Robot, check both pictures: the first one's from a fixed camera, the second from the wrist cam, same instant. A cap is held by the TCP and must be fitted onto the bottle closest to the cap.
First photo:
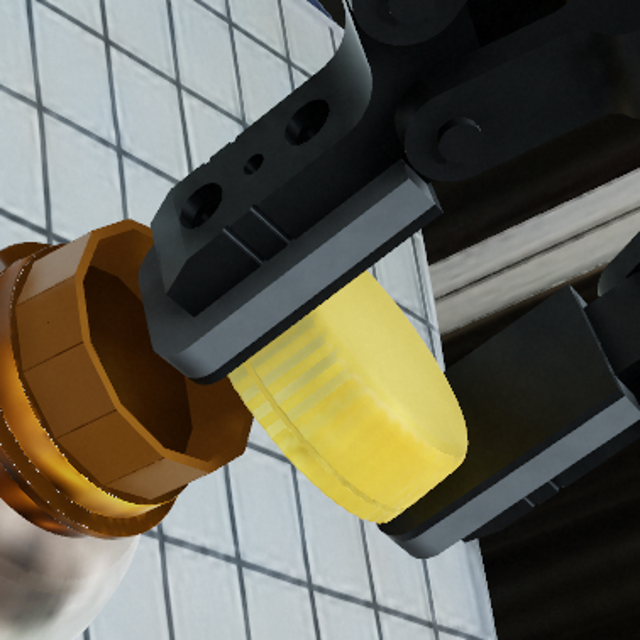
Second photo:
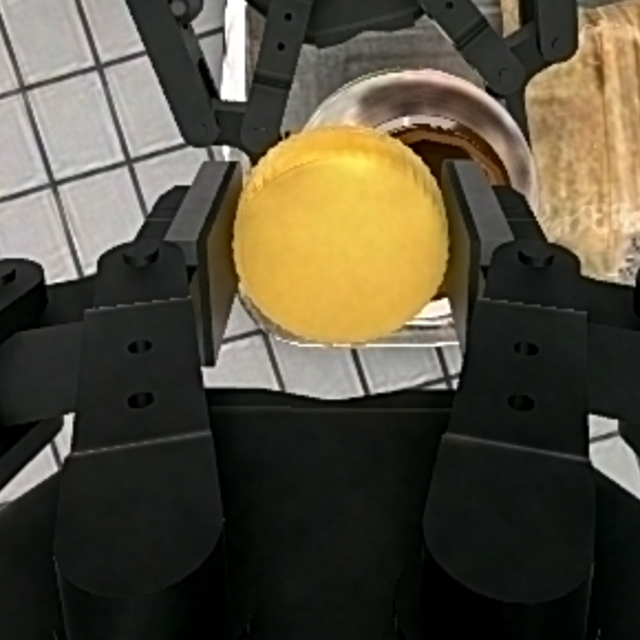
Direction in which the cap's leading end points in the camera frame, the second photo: [0.03, -0.34, 0.94]

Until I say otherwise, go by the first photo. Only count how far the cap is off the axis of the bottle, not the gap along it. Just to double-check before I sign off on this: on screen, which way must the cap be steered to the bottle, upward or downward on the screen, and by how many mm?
Upward, 13.0 mm

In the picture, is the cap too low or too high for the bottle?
It's too low in the picture.
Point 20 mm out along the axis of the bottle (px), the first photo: [295, 282]
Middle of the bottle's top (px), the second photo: [428, 217]
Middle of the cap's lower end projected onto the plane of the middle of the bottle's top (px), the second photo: [341, 216]

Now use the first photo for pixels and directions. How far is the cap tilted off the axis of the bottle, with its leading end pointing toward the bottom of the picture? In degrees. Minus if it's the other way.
12

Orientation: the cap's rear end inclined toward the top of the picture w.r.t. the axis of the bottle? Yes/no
Yes

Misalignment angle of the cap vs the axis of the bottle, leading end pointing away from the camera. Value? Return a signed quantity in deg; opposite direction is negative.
-14

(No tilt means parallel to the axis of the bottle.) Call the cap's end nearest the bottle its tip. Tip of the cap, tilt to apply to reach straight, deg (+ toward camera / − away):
-14°
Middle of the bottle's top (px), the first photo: [170, 344]
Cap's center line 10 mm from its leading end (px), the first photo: [357, 352]
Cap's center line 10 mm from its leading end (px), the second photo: [340, 245]

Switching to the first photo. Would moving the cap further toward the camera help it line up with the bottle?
Yes

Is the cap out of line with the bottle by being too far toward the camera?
No
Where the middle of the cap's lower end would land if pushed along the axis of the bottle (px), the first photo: [257, 415]
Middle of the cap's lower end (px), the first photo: [298, 397]
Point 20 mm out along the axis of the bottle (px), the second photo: [439, 233]
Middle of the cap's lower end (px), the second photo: [340, 220]
